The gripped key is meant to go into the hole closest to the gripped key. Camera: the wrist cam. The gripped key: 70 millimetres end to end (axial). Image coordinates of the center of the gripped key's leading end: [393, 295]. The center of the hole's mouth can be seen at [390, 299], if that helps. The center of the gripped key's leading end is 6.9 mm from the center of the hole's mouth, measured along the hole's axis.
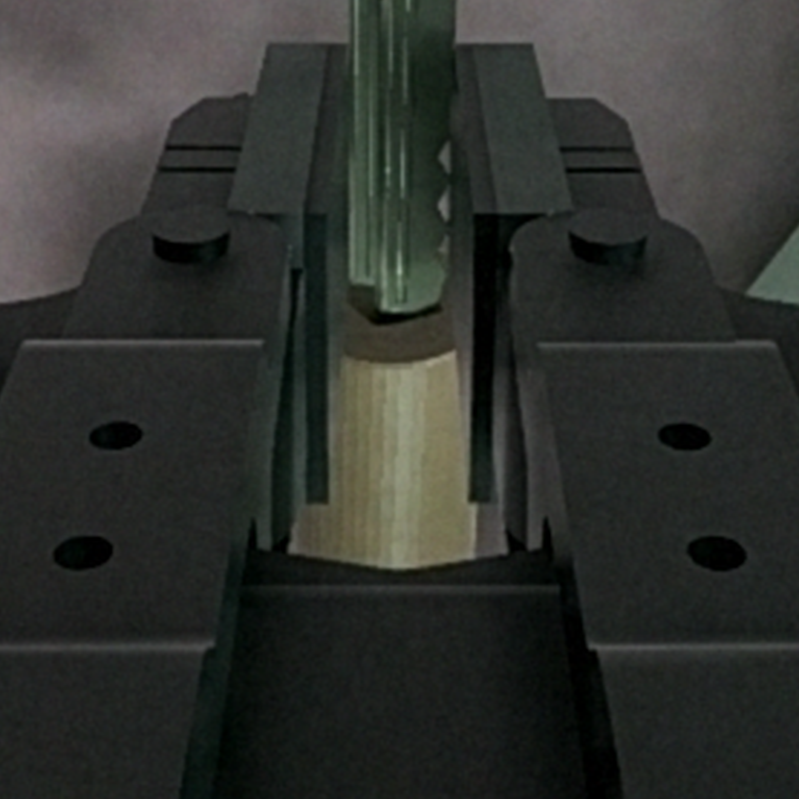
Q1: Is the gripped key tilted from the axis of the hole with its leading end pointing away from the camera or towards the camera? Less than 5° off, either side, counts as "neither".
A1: neither

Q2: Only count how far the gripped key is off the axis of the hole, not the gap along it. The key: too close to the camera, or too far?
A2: Too close

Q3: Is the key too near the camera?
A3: Yes
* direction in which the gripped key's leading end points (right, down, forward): [-0.03, 0.88, 0.47]
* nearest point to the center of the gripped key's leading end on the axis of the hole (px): [392, 240]
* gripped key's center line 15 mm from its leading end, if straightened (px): [399, 155]
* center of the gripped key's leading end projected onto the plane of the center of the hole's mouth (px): [391, 356]
